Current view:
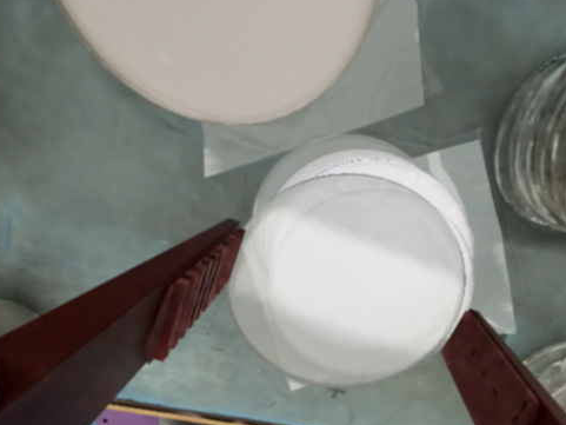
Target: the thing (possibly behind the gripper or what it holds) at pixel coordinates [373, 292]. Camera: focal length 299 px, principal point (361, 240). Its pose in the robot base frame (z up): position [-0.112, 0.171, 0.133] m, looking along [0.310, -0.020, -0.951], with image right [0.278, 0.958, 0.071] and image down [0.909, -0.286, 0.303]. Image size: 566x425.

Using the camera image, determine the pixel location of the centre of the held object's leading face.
(348, 291)
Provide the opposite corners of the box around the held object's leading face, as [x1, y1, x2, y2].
[228, 173, 462, 384]
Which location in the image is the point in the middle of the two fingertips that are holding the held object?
(351, 295)
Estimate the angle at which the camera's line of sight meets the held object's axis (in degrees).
28°
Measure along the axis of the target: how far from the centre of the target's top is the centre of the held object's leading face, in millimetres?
9.9 mm
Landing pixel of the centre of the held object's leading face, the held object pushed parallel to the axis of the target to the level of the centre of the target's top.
(347, 279)
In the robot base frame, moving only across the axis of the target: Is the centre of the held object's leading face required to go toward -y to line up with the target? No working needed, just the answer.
No
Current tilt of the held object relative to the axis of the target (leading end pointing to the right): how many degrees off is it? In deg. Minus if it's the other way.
1
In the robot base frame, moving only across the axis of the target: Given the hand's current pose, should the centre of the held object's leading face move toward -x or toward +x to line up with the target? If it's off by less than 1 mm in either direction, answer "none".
+x
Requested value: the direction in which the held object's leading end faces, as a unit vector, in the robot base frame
[0.00, 0.02, -1.00]
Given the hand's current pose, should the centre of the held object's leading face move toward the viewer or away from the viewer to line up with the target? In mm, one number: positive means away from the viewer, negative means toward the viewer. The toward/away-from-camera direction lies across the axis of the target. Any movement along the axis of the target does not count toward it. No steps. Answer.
7.4
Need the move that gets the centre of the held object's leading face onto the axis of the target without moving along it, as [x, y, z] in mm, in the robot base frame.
[8.7, 8.4, 0.0]
